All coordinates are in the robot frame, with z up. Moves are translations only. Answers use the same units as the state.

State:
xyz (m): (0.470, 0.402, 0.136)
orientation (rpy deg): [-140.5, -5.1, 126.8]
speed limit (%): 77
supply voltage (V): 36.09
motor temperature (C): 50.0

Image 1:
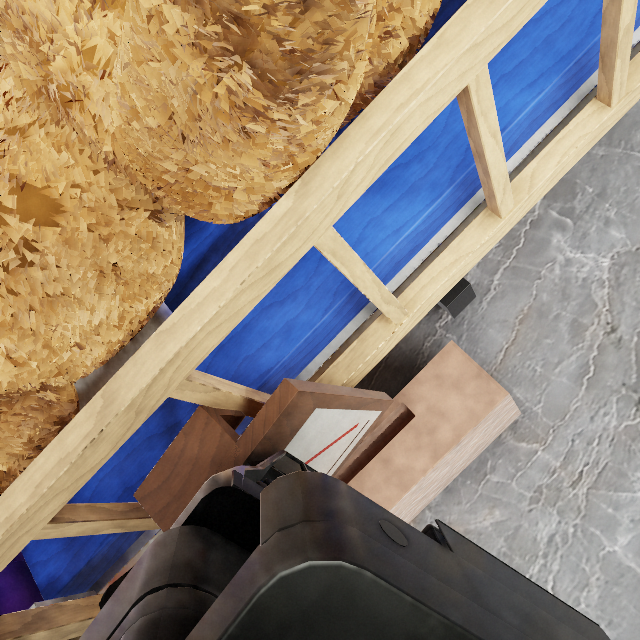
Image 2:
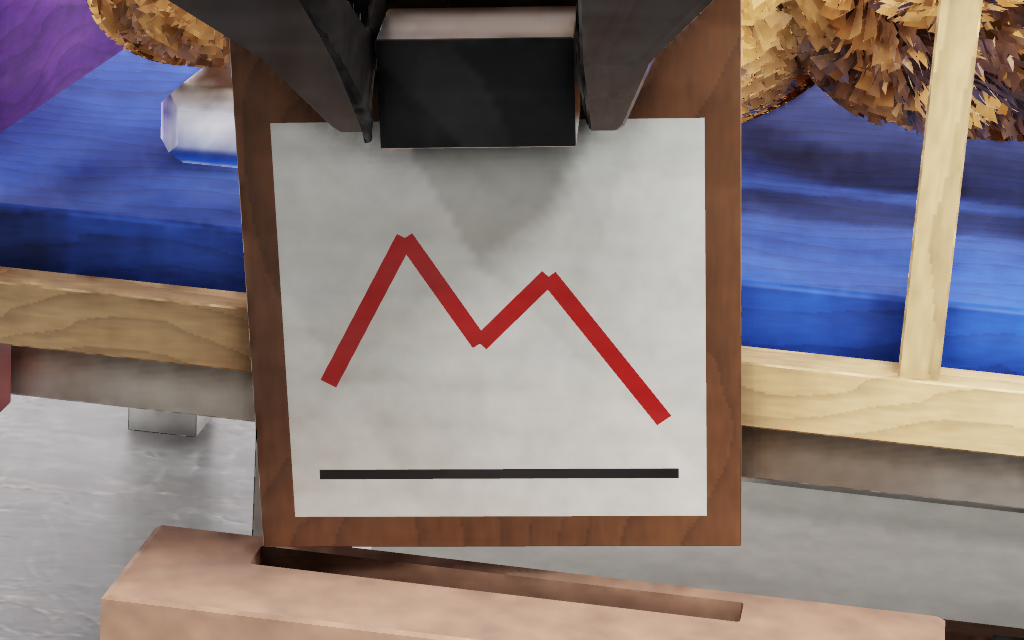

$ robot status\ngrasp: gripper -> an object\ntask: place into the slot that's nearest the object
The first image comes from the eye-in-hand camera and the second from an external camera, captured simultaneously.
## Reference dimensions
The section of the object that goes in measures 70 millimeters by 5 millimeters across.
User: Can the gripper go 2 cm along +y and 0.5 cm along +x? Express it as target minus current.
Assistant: (0.005, 0.020, 0.000)
